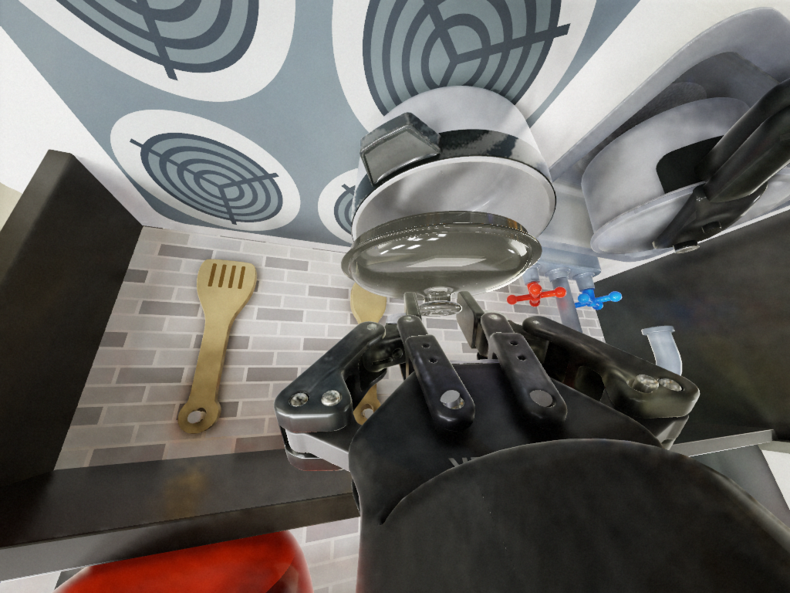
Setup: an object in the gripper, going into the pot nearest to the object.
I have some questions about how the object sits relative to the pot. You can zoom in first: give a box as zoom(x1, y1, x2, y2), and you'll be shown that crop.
zoom(310, 80, 670, 440)
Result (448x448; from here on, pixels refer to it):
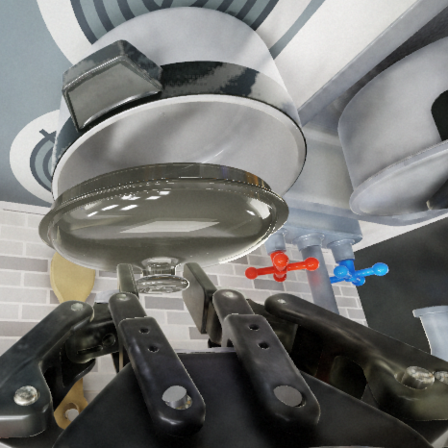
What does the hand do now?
Swing the object's tail end 7 degrees to the near side, pivoting on its leading end. Move the object 9.1 mm right and 4.6 mm to the near side. Then slide it straight in.
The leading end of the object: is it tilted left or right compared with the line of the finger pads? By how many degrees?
0 degrees
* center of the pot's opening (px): (170, 194)
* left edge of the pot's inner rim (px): (64, 209)
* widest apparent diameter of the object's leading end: 225 px
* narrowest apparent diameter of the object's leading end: 84 px
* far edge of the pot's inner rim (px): (173, 240)
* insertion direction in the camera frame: [-0.03, -0.94, 0.34]
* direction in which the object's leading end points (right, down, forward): [-0.02, -0.98, 0.21]
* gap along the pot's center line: 10.0 mm
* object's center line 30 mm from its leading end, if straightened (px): (160, 270)
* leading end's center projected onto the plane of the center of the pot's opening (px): (154, 201)
